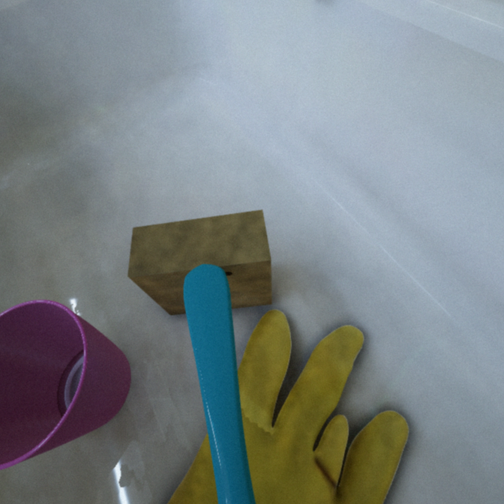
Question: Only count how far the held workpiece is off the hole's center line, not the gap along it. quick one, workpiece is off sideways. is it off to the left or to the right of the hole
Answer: to the left

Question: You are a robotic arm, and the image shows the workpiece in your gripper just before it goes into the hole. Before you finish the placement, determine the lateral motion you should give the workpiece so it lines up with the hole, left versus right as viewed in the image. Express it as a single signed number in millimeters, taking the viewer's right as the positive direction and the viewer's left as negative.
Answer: +4.6 mm

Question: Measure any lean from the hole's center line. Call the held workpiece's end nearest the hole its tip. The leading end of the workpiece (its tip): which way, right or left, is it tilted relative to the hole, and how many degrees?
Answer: Left, 5°

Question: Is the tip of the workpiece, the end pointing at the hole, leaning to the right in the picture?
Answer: No

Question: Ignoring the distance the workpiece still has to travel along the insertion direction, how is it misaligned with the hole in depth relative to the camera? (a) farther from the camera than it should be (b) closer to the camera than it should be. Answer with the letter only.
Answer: b

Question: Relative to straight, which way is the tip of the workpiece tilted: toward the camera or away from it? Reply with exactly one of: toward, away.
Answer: away

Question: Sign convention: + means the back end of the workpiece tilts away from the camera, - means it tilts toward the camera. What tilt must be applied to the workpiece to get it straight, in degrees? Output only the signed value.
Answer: +13
